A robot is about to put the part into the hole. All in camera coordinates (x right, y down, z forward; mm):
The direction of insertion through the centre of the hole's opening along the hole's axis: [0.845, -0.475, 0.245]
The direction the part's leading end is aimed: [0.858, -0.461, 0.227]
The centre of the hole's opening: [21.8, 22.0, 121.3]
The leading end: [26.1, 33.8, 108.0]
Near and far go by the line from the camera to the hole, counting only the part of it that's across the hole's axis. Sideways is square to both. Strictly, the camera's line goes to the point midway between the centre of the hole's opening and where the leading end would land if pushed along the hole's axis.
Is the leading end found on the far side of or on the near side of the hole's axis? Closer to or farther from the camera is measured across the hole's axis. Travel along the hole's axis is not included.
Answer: Near side

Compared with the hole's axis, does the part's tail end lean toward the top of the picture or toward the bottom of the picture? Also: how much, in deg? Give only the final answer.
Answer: Up, 1°

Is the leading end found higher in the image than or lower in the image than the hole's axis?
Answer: Lower

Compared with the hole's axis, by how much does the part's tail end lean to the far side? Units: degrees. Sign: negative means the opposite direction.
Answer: 1
